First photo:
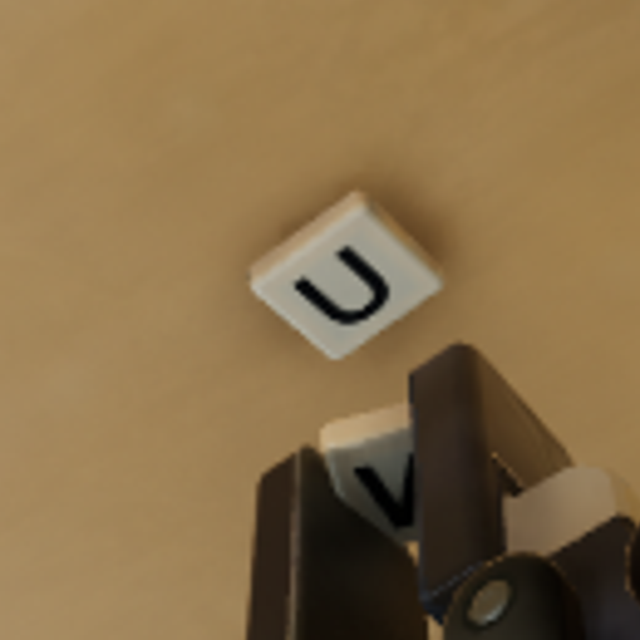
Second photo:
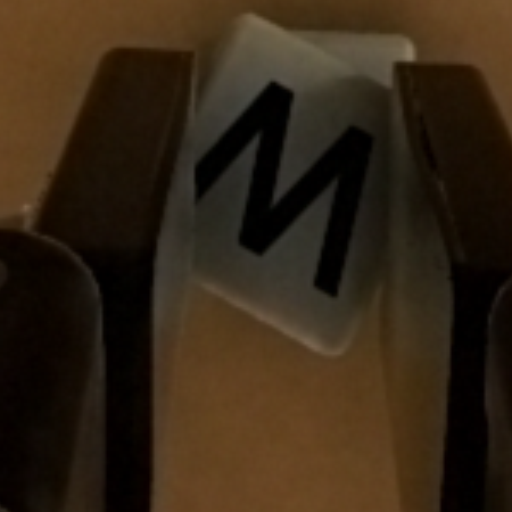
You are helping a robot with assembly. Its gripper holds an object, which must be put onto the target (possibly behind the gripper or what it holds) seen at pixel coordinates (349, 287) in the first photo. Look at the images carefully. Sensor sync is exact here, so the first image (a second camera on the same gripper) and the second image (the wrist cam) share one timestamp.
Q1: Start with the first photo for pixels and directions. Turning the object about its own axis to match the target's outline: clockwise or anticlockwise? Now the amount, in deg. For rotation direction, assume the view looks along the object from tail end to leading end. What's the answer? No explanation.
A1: Anticlockwise, 26°
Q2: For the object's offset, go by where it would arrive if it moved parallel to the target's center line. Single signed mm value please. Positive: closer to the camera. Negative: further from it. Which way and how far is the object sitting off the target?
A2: 1
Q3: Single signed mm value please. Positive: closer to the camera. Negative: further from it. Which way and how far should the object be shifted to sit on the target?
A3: -1
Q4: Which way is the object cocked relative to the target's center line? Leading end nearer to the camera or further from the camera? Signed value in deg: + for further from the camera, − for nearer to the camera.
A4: -1
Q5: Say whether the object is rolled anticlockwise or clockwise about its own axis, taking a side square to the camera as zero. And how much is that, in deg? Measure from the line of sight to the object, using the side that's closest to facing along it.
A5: Clockwise, 1°
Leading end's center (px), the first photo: [414, 456]
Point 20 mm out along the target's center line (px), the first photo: [380, 400]
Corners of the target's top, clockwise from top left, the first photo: [245, 288], [365, 203], [451, 286], [335, 366]
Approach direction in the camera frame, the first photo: [-0.18, -0.49, 0.85]
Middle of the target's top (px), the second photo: [316, 131]
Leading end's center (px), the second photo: [288, 176]
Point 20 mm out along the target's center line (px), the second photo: [319, 154]
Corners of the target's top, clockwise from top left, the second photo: [225, 27], [416, 36], [409, 237], [213, 229]
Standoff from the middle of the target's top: 31 mm
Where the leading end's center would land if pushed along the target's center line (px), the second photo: [291, 135]
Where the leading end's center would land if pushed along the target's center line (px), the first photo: [363, 274]
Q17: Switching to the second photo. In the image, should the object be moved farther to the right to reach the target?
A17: Yes
